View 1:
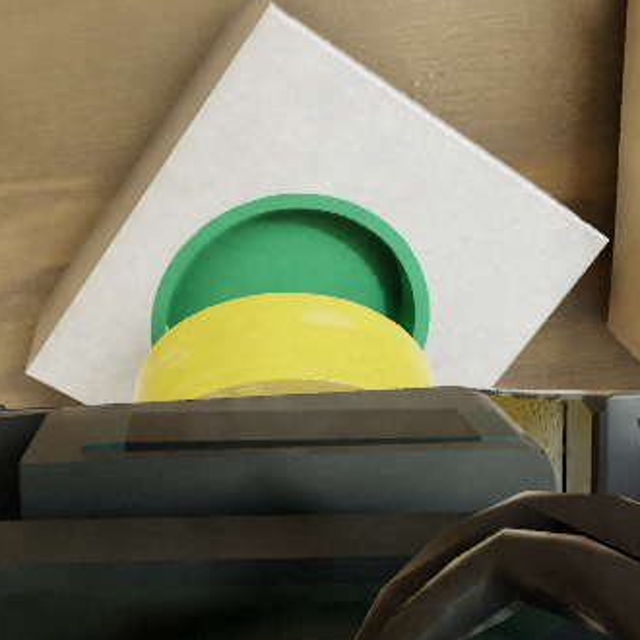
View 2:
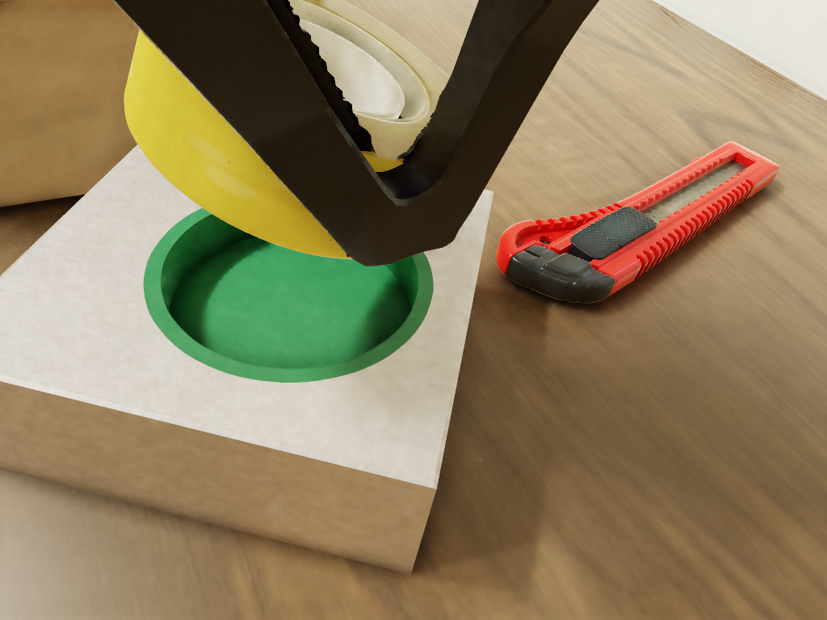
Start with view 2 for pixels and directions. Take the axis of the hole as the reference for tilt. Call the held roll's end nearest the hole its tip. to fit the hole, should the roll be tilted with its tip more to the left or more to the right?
right
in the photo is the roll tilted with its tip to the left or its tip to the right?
left
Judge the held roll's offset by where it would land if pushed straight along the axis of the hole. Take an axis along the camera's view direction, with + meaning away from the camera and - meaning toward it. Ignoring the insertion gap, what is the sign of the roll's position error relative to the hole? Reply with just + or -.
-
